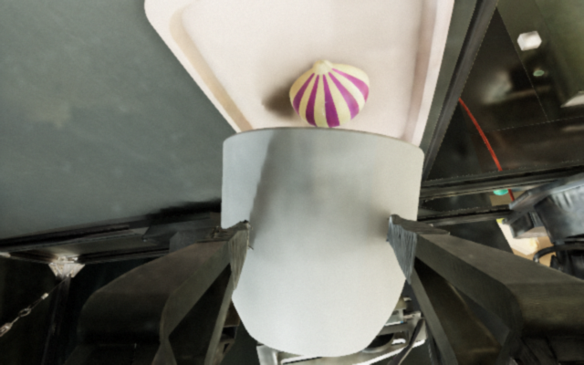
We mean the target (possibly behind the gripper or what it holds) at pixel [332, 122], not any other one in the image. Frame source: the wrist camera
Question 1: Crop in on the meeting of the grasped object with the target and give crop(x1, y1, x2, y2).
crop(110, 0, 460, 350)
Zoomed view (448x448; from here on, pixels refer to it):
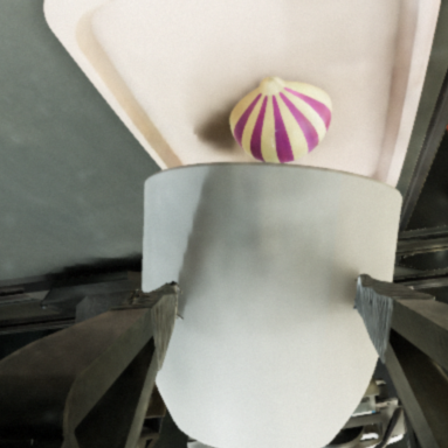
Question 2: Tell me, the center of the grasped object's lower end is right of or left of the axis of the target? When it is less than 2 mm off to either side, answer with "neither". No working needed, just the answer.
left
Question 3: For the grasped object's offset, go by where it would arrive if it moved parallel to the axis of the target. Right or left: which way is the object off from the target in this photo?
It's off to the left.
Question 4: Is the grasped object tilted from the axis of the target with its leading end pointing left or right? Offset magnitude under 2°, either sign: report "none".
right
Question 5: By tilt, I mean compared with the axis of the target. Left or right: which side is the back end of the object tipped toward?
Left
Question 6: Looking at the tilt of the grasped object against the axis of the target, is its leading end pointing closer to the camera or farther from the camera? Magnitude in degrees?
15.0° closer
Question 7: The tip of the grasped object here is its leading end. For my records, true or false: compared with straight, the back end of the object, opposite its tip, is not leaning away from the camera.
False
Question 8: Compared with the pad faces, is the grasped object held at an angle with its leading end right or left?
right
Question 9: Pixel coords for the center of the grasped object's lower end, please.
(269, 195)
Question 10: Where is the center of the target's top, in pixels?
(285, 156)
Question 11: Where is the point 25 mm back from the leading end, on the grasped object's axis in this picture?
(266, 243)
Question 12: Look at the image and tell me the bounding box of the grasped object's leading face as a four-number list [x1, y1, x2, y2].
[146, 158, 401, 216]
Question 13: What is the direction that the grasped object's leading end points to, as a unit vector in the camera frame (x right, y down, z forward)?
[0.08, -0.99, 0.12]
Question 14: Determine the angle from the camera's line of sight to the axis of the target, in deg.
57.0
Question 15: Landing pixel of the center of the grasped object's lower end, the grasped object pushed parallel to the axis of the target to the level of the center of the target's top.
(265, 157)
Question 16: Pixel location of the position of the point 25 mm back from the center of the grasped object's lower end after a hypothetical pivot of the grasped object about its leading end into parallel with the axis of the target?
(274, 240)
